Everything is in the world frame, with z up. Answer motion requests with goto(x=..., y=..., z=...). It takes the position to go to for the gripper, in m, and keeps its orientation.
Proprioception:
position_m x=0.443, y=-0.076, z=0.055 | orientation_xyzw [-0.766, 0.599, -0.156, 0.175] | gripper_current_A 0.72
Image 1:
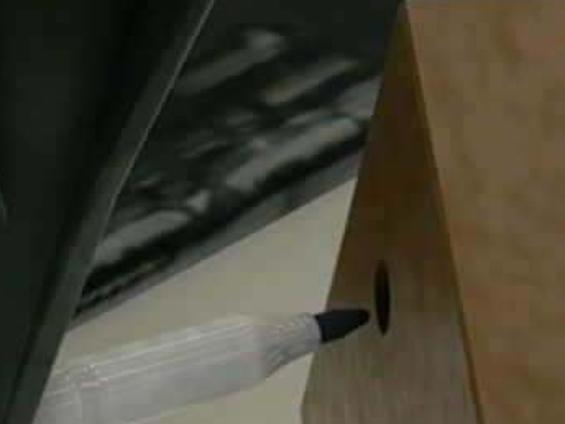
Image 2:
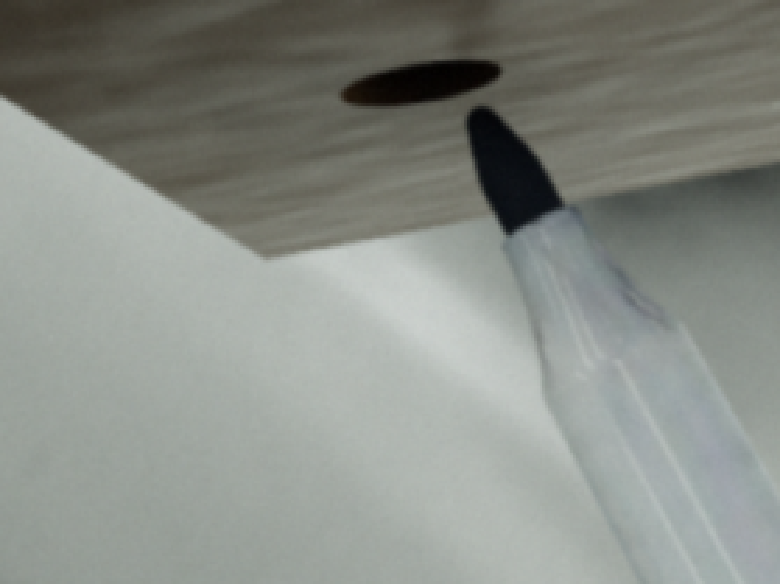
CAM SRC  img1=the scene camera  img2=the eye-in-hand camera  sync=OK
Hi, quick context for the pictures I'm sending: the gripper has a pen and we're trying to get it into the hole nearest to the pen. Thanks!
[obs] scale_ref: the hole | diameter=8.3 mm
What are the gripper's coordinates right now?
x=0.443, y=-0.076, z=0.055
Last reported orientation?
[-0.766, 0.599, -0.156, 0.175]
